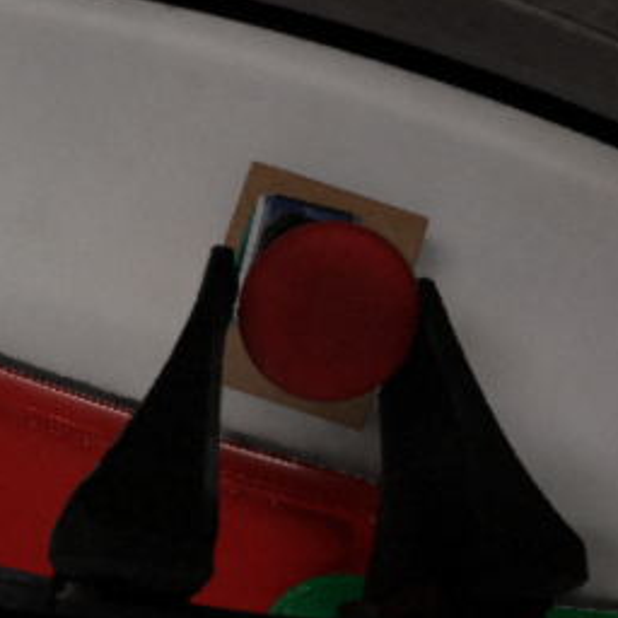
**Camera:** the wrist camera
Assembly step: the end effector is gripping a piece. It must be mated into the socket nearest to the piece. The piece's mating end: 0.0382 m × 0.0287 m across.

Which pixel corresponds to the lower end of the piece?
x=290, y=260
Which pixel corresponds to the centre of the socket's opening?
x=280, y=273
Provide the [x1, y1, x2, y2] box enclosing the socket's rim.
[219, 206, 340, 342]
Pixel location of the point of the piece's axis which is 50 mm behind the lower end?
x=317, y=294
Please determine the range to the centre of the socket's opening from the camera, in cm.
24.1 cm
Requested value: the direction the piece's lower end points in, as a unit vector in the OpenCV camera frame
[-0.12, -0.21, 0.97]
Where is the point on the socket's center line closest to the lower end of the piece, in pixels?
x=278, y=258
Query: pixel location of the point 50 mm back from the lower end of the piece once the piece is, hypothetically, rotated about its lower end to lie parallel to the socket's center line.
x=291, y=230
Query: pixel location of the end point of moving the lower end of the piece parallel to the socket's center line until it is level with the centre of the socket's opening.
x=290, y=274
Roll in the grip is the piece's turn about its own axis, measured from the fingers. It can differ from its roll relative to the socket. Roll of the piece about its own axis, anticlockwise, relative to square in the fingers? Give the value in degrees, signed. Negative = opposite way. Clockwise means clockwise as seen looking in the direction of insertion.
-3
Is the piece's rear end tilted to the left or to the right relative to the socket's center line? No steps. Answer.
Right
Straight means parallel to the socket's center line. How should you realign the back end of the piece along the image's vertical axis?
Tilt it up
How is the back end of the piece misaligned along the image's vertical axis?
Tilted down
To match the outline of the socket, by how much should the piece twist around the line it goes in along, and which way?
Clockwise, 5°.
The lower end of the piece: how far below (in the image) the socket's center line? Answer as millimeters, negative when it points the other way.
0.5
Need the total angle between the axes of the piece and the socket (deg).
18°
